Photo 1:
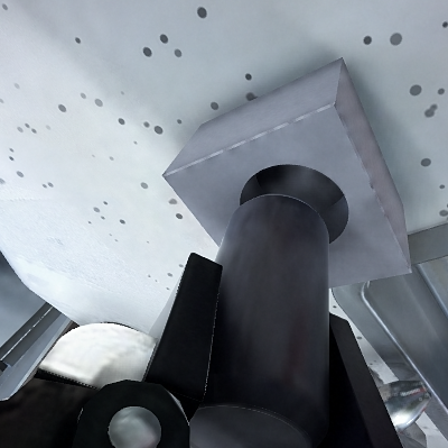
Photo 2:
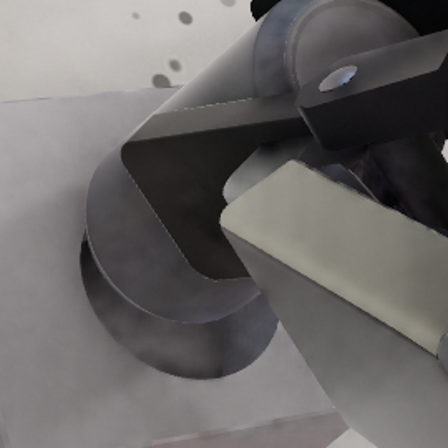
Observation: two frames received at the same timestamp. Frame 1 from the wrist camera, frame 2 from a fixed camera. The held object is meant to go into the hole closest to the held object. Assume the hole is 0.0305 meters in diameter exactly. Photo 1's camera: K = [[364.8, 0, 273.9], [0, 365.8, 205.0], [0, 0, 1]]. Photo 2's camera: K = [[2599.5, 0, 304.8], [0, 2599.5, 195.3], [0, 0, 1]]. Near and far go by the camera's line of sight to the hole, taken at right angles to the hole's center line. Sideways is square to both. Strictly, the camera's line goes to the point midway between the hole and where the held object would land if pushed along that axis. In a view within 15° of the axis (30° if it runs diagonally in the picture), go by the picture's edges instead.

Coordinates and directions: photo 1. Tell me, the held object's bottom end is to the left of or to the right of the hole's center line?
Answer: left
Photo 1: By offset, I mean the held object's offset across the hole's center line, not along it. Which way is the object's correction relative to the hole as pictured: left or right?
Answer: Right
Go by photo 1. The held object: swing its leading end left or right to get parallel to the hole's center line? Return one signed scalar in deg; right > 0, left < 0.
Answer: 3.3
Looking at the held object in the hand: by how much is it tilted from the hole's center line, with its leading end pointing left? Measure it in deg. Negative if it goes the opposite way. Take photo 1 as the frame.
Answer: 3.3
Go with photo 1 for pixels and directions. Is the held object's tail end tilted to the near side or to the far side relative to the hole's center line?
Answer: near side
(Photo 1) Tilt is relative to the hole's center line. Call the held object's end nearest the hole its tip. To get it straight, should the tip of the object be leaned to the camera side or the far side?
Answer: Lean it 4.2° to the camera side.
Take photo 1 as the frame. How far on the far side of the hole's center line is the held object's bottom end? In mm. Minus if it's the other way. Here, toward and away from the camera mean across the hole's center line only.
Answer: 5.1
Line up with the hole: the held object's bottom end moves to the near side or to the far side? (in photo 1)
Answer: near side
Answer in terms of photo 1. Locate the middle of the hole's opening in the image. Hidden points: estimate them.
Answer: (293, 211)
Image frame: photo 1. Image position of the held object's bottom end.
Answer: (279, 228)
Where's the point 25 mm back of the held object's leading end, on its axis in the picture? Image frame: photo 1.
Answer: (266, 297)
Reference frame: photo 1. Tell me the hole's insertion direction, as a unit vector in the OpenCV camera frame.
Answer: [0.19, -0.61, 0.77]
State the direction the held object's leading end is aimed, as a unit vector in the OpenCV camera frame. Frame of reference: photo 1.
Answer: [0.12, -0.57, 0.81]
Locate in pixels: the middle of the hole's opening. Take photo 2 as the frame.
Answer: (182, 278)
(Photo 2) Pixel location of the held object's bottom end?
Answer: (164, 238)
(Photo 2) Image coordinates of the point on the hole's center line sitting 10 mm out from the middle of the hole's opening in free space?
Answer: (212, 246)
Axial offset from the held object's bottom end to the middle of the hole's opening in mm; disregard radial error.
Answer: 2.8 mm
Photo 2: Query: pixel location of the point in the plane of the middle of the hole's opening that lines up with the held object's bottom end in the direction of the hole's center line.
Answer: (156, 246)
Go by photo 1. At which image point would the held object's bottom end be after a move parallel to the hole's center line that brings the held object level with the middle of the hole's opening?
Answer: (280, 222)
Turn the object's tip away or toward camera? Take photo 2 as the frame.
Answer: toward
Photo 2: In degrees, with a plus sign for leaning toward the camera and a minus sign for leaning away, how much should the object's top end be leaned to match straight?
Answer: -1.8°
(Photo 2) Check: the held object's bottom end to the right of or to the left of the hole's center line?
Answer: left
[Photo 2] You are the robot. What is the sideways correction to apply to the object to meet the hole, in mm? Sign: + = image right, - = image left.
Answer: +5.6 mm
